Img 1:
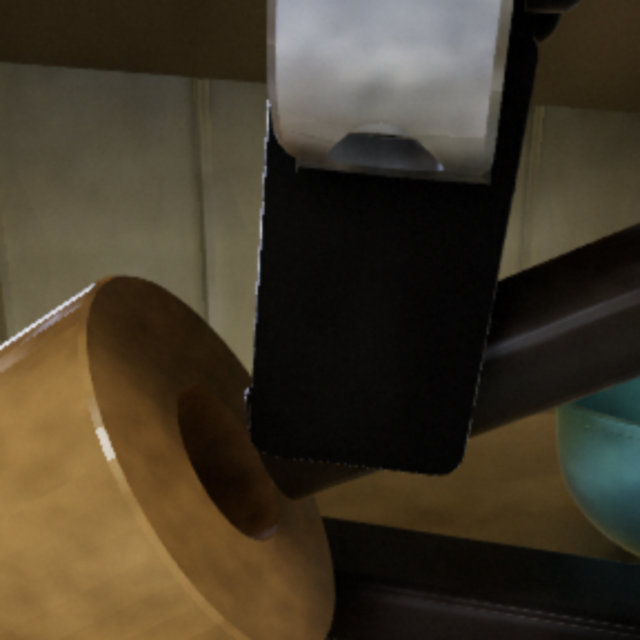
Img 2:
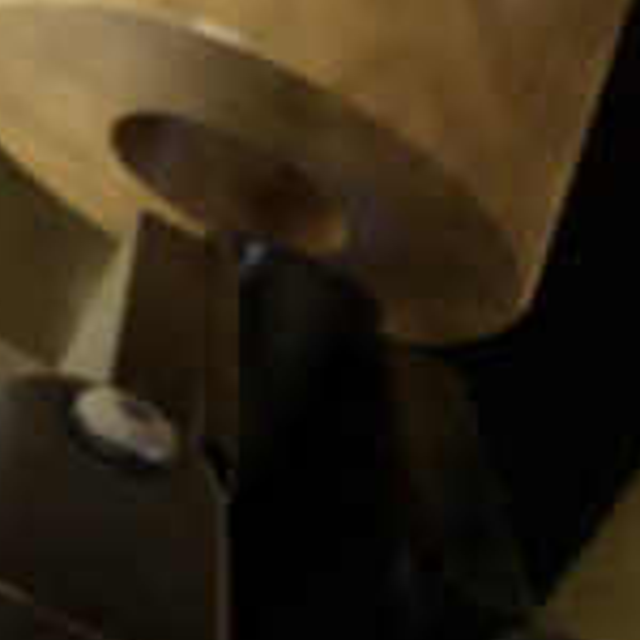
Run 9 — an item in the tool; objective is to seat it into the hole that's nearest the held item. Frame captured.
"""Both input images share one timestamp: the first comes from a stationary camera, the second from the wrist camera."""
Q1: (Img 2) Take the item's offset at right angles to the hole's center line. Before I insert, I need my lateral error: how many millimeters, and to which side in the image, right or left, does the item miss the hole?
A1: 7.0 mm, right
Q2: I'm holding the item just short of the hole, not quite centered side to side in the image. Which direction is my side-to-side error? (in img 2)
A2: Rightward.
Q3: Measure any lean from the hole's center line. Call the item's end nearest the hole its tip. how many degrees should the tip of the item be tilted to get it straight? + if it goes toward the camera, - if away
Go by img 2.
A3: -7°
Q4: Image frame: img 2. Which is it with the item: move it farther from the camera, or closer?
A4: Move it closer to the camera, 2.7 mm.
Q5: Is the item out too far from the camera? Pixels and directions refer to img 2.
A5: Yes
